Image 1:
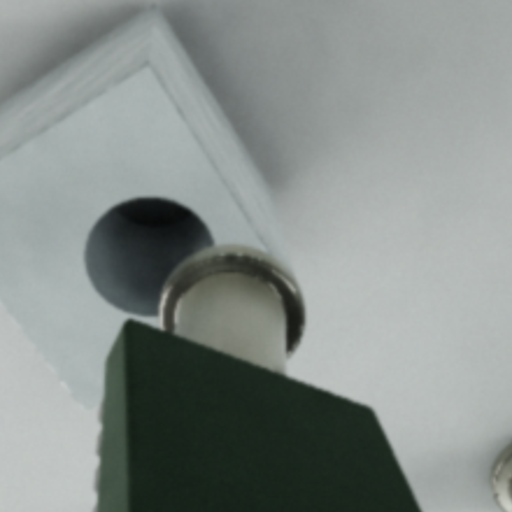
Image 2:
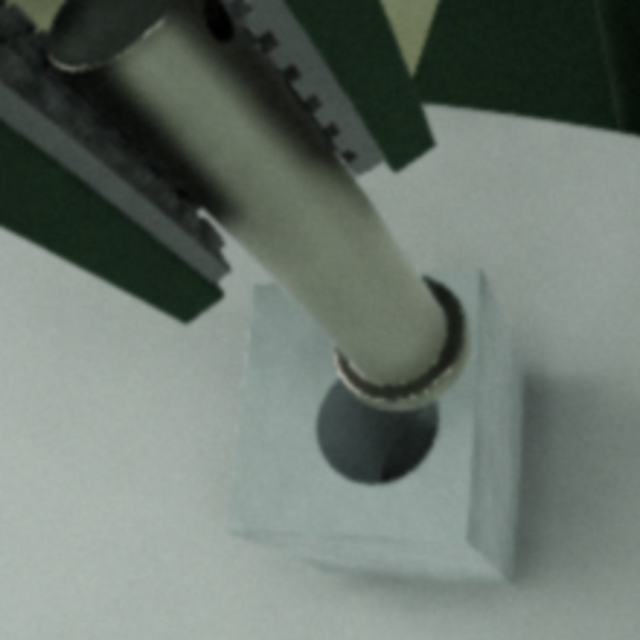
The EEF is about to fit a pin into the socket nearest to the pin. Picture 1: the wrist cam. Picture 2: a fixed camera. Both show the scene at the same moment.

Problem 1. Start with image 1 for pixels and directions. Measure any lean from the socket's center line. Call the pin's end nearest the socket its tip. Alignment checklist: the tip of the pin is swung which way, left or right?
right

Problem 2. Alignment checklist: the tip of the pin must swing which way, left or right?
left

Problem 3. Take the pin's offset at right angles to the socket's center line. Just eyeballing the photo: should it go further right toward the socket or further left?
It should go further left.

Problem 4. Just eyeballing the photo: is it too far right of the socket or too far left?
It's too far right.

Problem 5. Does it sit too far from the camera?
No.
